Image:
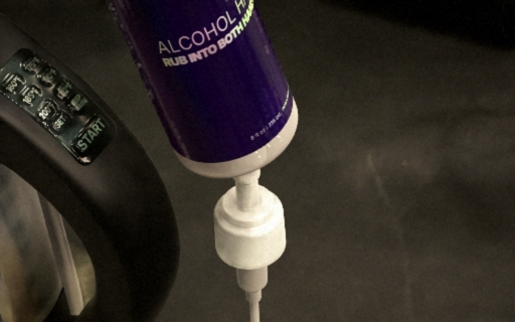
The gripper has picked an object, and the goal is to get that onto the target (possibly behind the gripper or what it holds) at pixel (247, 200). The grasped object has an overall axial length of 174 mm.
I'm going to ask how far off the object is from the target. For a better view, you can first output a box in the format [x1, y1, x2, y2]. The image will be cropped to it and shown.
[60, 0, 350, 290]
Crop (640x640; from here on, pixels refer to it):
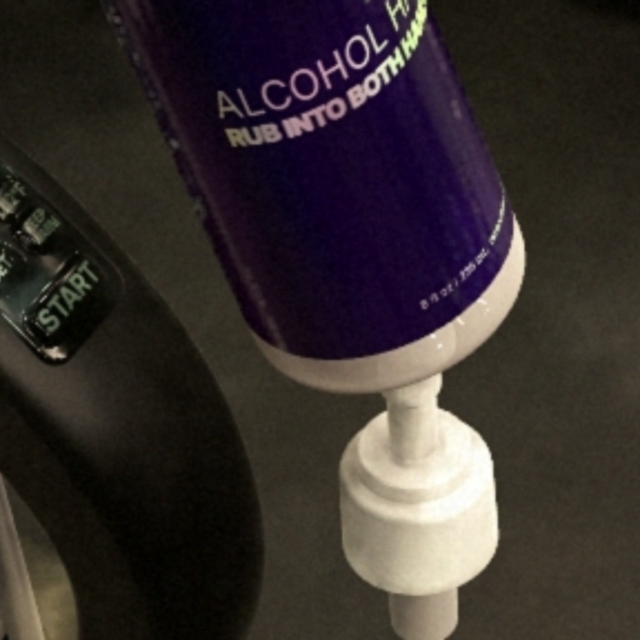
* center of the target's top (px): (414,443)
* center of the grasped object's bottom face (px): (395,302)
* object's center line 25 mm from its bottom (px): (349,195)
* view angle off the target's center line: 43°
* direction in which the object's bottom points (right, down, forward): [0.29, 0.69, 0.66]
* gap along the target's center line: 34 mm
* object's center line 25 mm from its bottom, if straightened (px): (387,192)
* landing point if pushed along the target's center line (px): (404,444)
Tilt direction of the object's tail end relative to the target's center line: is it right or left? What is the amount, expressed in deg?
14° left
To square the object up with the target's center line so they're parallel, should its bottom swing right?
no
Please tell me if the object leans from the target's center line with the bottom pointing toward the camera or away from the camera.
toward
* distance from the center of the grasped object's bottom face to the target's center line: 2 mm
